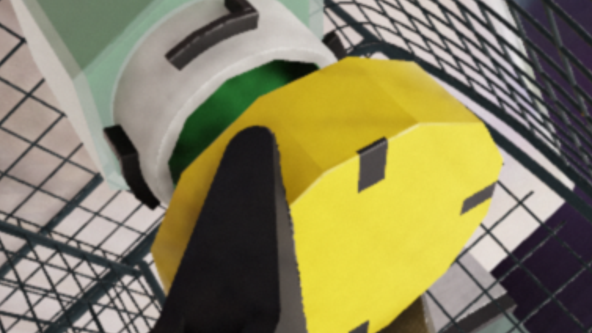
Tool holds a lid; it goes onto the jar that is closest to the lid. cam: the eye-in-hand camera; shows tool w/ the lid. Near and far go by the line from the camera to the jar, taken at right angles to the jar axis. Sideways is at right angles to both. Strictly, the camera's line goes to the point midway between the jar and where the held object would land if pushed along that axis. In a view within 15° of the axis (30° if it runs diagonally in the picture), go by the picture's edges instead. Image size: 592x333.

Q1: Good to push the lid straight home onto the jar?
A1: Yes. It's lined up and straight, so slide it straight on.
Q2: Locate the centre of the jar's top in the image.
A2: (258, 141)
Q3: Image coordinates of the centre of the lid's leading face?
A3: (307, 196)
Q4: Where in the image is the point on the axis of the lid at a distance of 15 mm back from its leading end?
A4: (354, 253)
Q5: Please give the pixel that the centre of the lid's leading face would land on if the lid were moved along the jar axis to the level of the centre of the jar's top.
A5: (259, 138)
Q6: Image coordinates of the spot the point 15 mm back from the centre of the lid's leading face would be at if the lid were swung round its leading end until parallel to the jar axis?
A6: (353, 253)
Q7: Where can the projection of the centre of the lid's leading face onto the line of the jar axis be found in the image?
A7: (306, 200)
